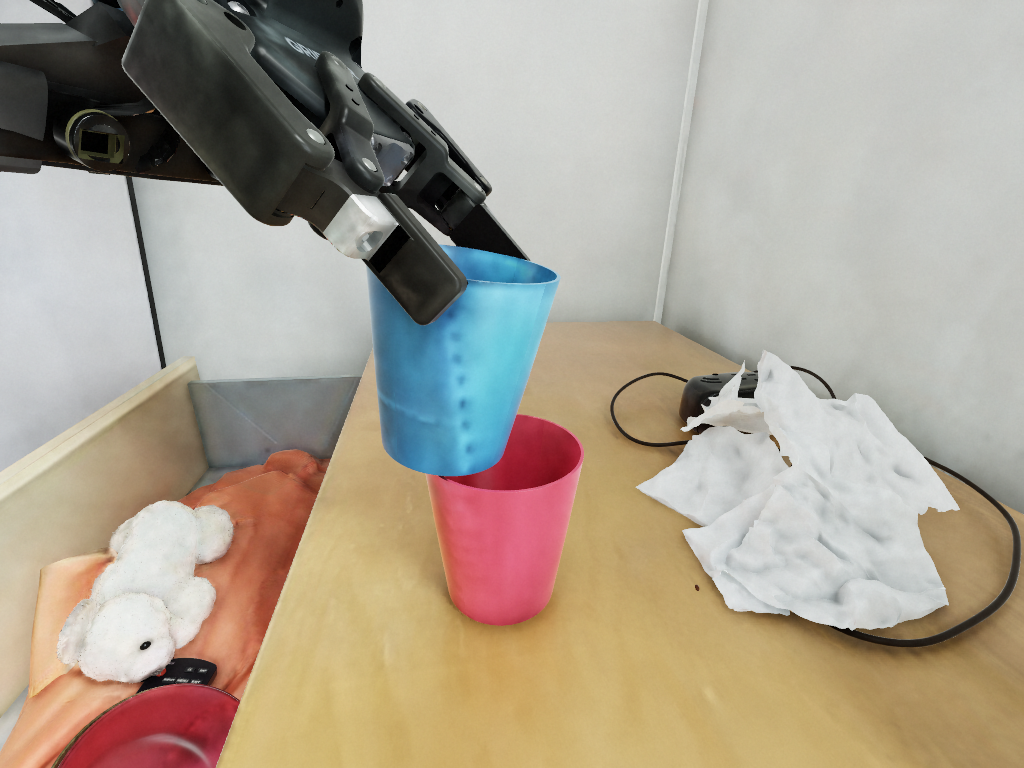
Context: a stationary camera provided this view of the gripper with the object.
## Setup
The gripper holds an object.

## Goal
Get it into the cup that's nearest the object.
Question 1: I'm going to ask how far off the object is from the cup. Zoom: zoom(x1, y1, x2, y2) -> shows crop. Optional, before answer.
zoom(130, 120, 640, 630)
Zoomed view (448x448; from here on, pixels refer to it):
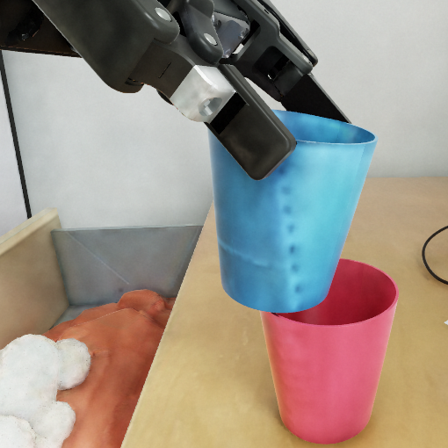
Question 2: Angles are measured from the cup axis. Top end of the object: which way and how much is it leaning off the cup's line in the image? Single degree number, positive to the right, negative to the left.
8°
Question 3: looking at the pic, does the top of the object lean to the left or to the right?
right
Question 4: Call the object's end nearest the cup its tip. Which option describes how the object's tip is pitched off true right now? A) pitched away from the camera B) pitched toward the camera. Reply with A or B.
A
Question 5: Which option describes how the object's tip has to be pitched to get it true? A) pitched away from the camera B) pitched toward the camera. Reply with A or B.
B
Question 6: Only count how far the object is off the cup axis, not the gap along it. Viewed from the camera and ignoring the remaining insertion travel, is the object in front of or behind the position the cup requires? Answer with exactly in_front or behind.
in_front
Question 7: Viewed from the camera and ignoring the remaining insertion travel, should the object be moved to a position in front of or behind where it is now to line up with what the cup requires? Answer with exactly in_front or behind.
behind
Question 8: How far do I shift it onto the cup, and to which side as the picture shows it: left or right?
28 mm to the right
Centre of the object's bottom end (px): [276, 282]
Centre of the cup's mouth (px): [327, 286]
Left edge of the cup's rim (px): [258, 287]
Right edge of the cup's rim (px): [394, 285]
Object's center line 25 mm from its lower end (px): [281, 240]
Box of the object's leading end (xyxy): [221, 257, 328, 313]
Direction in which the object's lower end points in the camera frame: [-0.16, 0.91, 0.38]
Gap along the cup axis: 4 mm
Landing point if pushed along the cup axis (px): [276, 289]
